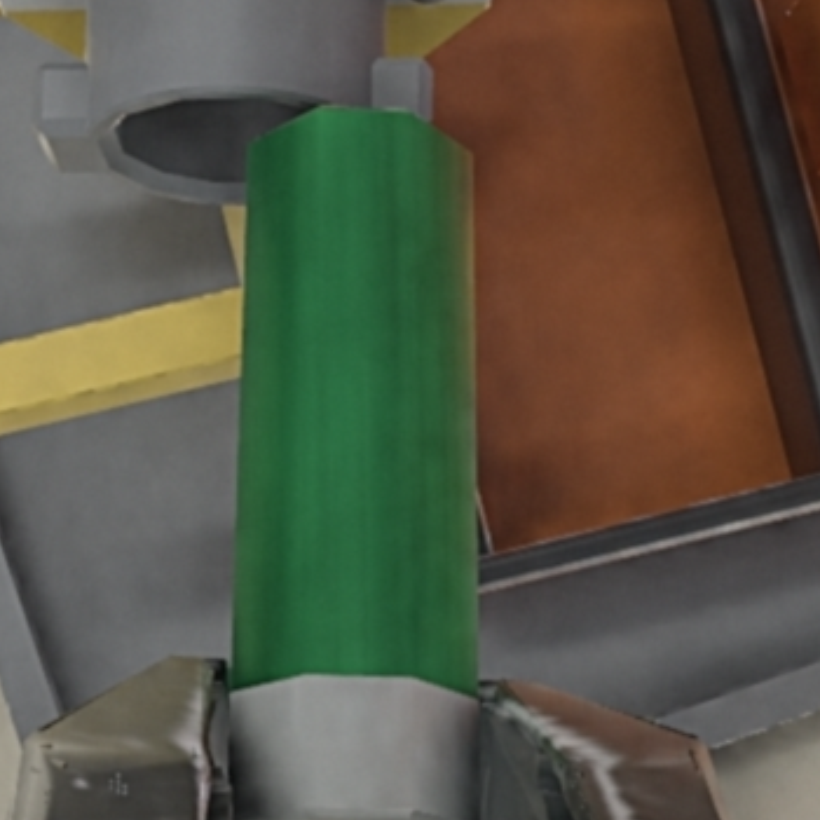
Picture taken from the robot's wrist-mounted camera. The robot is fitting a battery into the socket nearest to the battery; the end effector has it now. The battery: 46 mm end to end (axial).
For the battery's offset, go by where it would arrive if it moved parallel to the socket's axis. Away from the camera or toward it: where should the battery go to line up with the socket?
Away from it
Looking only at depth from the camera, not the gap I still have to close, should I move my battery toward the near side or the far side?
Toward the far side.
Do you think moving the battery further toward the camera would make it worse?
Yes
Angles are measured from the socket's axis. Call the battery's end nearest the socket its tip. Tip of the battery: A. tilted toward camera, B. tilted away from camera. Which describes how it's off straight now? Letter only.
B
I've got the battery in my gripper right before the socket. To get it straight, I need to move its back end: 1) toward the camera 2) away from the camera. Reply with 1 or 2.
2
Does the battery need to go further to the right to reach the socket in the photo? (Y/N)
N
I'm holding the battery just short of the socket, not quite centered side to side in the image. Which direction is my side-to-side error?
Rightward.
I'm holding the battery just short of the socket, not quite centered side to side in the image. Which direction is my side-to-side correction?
Leftward.
